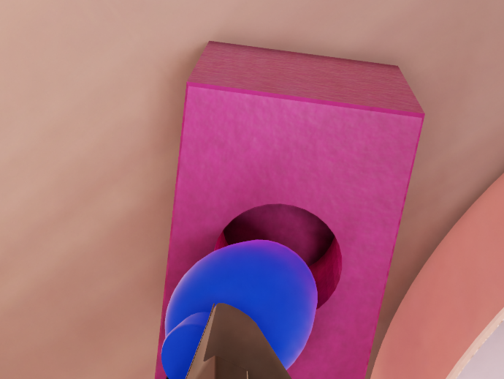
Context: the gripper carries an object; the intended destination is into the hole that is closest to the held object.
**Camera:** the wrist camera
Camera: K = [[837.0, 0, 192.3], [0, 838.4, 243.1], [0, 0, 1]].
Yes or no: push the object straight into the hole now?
No. Swing the object's tail end 15° right and 8° farther from the camera, pivoting on its leading end. Move the object 2.1 mm right and 4.2 mm closer to the camera. Then push it straight in.
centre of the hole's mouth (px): (276,264)
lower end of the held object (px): (265,291)
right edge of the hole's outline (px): (342,268)
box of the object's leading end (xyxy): [214, 238, 319, 343]
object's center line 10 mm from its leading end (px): (250,305)
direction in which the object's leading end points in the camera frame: [0.37, -0.24, 0.90]
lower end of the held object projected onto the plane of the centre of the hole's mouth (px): (266,281)
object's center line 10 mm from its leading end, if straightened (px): (263,313)
